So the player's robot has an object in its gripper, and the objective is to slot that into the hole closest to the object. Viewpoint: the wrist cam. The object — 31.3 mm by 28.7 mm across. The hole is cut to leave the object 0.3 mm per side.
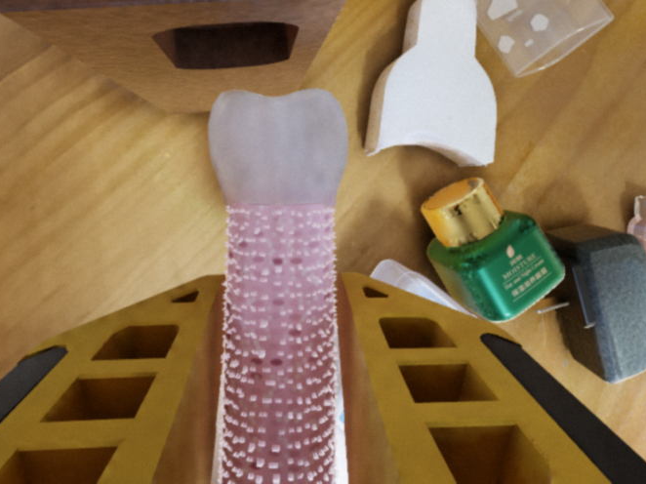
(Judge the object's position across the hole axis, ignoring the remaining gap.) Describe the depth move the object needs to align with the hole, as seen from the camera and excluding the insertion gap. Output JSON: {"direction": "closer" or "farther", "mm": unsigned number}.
{"direction": "closer", "mm": 1.5}

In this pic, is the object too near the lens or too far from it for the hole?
Too far

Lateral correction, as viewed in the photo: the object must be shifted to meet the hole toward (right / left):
Left

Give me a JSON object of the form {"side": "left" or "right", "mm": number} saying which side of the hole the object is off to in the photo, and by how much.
{"side": "right", "mm": 11.2}

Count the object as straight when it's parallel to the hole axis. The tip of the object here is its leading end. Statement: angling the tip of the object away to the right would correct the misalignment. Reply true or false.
false

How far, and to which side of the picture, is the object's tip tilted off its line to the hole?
7° to the right
